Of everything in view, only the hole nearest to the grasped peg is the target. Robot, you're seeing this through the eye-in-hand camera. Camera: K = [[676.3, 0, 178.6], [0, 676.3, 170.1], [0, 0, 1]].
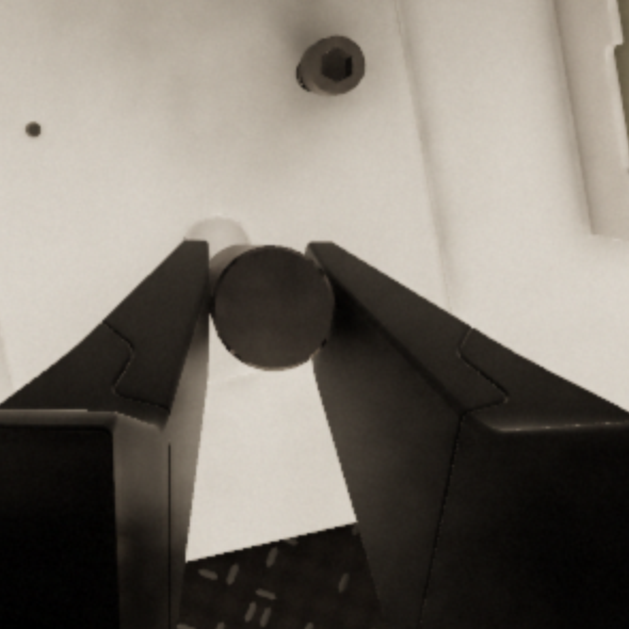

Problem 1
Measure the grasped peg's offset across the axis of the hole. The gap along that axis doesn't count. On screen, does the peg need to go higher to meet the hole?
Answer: Yes
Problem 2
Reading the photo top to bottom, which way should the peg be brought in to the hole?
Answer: Toward the top
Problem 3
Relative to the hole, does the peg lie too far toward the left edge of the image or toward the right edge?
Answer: It lies too far toward the right edge.
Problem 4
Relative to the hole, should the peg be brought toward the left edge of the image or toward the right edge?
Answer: It should be brought toward the left edge.
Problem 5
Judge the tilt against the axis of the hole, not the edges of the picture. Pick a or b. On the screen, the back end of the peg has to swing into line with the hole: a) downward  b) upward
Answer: a
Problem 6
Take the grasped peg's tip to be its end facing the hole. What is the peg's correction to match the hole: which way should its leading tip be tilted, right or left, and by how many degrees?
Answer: Left, 4 degrees
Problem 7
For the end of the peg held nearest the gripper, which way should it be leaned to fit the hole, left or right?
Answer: right
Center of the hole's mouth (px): (216, 249)
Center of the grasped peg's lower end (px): (242, 284)
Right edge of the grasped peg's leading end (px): (282, 284)
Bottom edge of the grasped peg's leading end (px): (242, 325)
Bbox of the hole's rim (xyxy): [181, 214, 251, 284]
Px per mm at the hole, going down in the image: 4.0
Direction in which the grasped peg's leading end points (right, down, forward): [0.01, 0.10, 0.99]
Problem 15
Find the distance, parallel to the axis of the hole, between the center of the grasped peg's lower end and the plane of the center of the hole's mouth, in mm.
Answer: Can't tell exactly from nearly end-on: about 17 to 35 mm. A side view would help.
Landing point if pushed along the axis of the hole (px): (223, 257)
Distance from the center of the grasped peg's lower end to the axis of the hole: 2.7 mm
